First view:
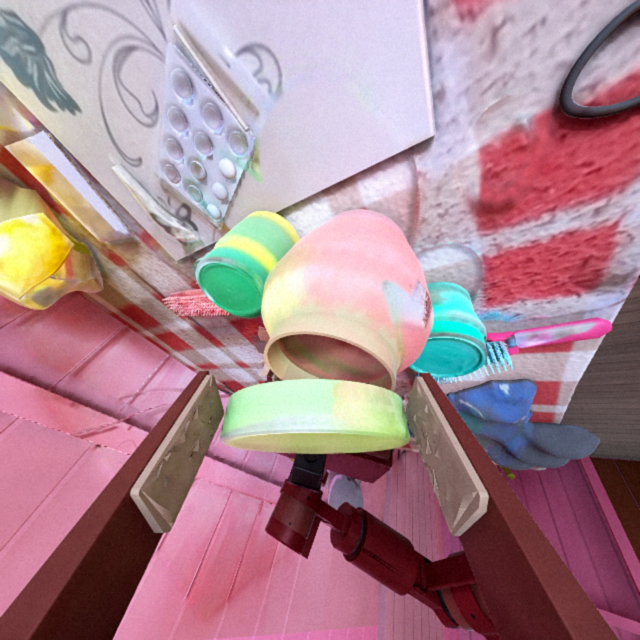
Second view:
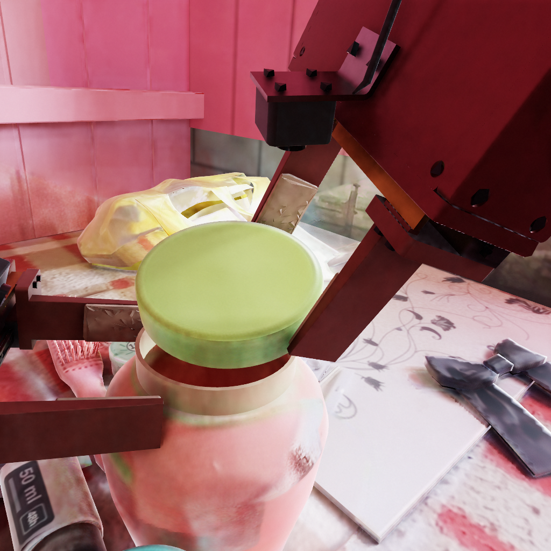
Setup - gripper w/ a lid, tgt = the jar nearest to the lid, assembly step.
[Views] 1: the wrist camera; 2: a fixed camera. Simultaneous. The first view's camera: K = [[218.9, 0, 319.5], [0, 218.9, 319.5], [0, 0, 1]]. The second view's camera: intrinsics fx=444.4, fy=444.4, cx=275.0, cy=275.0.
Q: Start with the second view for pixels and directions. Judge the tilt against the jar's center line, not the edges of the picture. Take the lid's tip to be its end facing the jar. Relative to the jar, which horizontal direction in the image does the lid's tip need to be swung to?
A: Left
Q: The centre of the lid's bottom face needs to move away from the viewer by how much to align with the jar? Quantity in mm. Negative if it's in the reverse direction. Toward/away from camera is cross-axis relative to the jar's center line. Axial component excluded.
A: -0.9
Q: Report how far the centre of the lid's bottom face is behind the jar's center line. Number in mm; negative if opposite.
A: 0.9
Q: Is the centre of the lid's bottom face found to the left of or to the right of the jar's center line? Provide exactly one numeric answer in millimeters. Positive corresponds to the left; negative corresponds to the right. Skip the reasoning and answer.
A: -5.6
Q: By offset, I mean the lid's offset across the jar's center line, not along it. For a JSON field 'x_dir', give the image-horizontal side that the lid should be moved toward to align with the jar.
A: left
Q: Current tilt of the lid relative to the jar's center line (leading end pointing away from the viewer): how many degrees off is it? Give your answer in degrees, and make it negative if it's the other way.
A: 16
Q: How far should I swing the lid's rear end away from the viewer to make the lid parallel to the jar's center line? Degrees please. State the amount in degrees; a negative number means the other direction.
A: 16
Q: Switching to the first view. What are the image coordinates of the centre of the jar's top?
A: (326, 374)
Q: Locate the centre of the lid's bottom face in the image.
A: (315, 409)
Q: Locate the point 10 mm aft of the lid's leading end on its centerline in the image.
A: (315, 431)
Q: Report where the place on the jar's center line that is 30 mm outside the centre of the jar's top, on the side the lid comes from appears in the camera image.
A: (311, 427)
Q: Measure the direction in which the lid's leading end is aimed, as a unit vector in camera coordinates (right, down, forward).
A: [0.00, -0.81, 0.58]
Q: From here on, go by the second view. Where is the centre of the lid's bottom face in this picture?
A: (231, 296)
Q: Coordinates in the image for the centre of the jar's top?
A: (218, 338)
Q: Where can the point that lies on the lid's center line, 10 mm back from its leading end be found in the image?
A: (231, 280)
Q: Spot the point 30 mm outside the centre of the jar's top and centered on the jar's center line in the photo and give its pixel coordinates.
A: (220, 283)
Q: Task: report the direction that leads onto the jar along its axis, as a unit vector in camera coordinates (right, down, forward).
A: [-0.08, 0.91, 0.41]
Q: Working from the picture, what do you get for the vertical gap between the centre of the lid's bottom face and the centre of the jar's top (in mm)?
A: 22.7 mm
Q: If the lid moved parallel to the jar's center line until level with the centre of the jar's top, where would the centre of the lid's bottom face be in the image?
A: (230, 338)
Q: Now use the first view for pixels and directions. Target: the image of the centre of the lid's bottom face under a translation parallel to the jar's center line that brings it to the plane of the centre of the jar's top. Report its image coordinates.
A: (326, 370)
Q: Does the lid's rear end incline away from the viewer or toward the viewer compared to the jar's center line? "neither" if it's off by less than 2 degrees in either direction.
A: away
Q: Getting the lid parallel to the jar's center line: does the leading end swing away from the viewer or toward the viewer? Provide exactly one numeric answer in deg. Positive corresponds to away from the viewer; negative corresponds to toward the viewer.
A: 5
